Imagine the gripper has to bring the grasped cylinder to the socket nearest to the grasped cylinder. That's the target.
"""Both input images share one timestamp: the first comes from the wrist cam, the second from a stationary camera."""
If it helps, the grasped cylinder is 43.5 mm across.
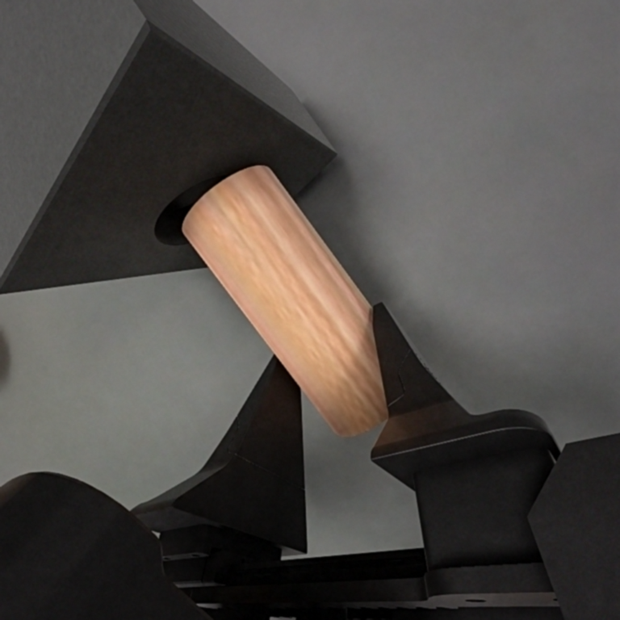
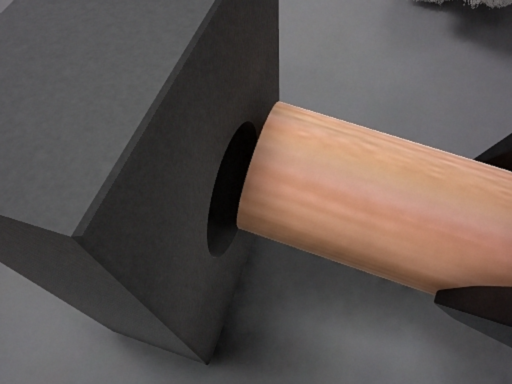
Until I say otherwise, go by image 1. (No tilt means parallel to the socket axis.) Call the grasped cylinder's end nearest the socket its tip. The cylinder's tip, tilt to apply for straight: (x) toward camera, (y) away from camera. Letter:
y
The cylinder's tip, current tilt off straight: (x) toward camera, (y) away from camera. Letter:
x
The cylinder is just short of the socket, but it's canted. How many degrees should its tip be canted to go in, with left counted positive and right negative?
-3°
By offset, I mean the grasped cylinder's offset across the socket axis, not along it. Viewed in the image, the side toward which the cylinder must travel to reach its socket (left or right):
Left
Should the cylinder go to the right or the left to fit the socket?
It should go to the left.
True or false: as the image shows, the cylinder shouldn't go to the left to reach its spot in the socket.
False
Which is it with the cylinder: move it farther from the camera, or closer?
Move it farther from the camera, 5.3 mm.
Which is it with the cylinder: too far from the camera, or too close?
Too close to the camera, 5.3 mm.
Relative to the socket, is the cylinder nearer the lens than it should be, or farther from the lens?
Nearer
